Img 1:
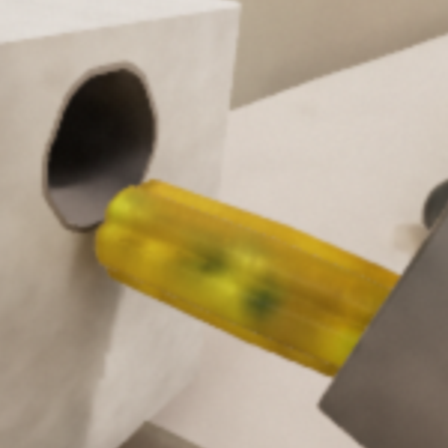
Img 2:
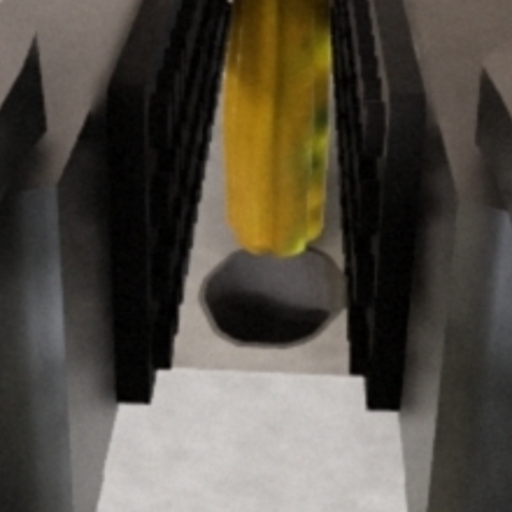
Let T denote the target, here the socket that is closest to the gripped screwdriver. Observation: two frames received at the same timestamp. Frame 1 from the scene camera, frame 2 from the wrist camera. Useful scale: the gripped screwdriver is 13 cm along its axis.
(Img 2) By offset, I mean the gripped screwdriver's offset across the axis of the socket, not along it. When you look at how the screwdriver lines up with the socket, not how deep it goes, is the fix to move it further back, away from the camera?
No

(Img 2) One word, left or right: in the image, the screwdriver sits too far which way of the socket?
right

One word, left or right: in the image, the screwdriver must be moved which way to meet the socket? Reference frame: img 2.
left

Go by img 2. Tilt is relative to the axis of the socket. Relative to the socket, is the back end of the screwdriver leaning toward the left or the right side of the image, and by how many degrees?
Toward the right side, 6.3 degrees

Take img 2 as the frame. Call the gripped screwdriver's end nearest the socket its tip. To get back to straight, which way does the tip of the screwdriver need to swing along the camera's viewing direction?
Toward the camera
